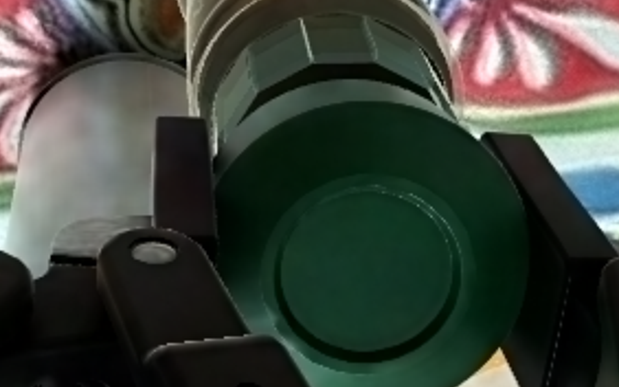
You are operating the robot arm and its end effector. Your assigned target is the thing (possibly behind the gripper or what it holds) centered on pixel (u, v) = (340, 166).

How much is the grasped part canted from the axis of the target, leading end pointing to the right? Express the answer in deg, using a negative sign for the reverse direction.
-4
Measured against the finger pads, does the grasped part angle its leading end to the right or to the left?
right
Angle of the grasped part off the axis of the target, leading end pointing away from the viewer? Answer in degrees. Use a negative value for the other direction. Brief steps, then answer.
If it were straight, the grasped part would be seen about 33° from end-on
It's seen about 21° from end-on
Its rear end leans 33 - 21 = 12° toward the viewer, so its leading end points away from the viewer
Answer: 12
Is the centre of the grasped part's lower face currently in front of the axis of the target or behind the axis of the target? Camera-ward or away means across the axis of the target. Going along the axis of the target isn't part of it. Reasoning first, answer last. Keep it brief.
Leading end at (344, 223), target at (340, 166)
Gap along the axis ≈ 7.1 mm
Pushed straight on, it lands at (337, 196)
Its miss has a component of 28.5 px away from the viewer
Scale that way ≈ 6.22 px/mm
Offset = 28.5 / 6.22 = 4.6 mm
Answer: behind
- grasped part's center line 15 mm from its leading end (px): (362, 265)
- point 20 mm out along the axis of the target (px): (361, 247)
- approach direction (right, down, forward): [0.04, -0.43, 0.90]
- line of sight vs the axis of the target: 31°
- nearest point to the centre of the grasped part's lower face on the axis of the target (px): (347, 193)
